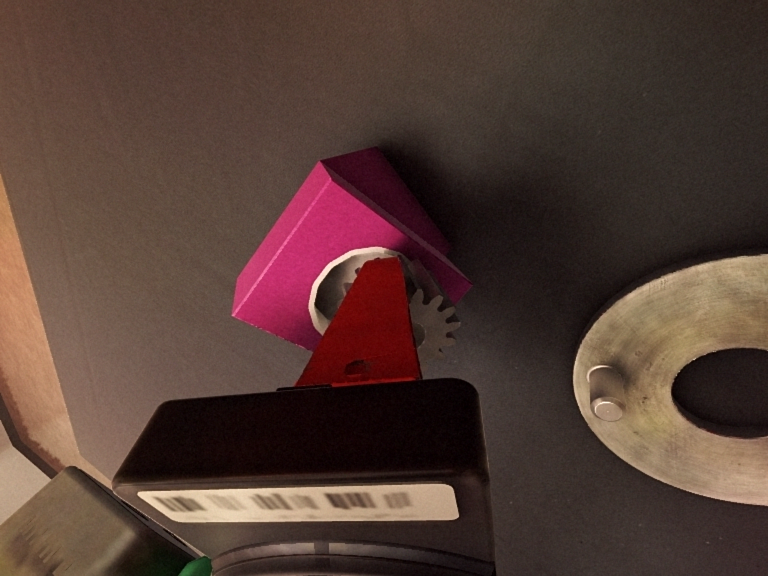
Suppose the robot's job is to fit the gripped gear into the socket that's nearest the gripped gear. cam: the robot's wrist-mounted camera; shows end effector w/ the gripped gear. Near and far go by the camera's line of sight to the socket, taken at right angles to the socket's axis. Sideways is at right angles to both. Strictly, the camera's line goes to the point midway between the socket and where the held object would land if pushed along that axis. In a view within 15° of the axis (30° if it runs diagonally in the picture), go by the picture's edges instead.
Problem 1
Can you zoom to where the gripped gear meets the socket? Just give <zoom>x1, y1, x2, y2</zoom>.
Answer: <zoom>260, 170, 500, 410</zoom>
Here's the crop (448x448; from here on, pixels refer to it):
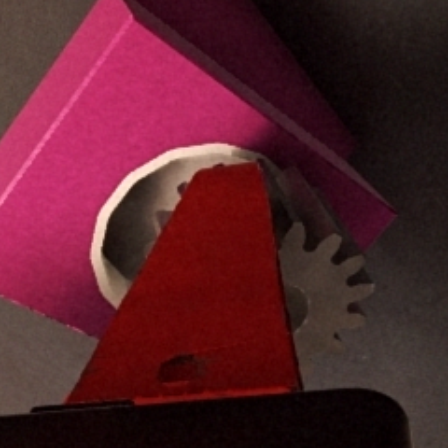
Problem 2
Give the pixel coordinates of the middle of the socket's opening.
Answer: (202, 246)
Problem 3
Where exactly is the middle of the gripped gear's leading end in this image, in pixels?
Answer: (238, 241)
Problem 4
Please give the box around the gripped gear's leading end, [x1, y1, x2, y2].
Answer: [145, 157, 327, 313]
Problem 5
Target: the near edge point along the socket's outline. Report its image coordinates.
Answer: (160, 165)
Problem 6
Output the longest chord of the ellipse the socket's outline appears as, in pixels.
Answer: 201
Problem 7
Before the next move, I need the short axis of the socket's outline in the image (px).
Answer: 167
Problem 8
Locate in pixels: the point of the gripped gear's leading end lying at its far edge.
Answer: (268, 303)
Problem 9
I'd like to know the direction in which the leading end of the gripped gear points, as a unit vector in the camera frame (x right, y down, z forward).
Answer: [-0.25, -0.54, 0.80]
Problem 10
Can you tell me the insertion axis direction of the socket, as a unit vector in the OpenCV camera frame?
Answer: [-0.27, -0.47, 0.84]
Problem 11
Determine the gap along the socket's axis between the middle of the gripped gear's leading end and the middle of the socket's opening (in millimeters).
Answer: 4.6
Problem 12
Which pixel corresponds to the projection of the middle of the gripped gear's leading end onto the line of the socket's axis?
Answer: (207, 256)
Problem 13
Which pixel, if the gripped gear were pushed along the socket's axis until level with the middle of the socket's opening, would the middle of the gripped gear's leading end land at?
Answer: (233, 231)
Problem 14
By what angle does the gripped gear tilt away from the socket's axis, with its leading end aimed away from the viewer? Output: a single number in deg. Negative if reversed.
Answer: -4
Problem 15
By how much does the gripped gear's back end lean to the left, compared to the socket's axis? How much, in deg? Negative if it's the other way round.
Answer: +3
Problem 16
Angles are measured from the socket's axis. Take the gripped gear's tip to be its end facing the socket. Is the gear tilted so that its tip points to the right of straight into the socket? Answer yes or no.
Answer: yes
